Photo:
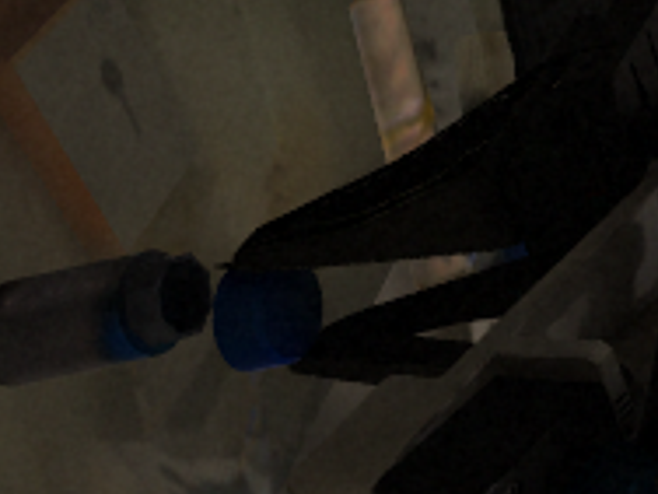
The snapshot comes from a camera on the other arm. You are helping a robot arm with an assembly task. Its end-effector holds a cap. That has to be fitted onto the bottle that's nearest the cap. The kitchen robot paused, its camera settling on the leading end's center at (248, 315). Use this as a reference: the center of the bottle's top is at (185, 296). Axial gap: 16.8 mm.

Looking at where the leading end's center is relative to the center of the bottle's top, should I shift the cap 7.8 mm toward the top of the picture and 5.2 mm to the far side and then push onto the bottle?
Yes. It's already straight, so go ahead.
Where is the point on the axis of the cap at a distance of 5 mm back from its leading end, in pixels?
(271, 310)
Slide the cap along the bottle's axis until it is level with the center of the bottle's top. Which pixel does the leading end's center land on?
(173, 332)
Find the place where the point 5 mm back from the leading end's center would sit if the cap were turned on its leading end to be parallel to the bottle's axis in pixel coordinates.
(271, 310)
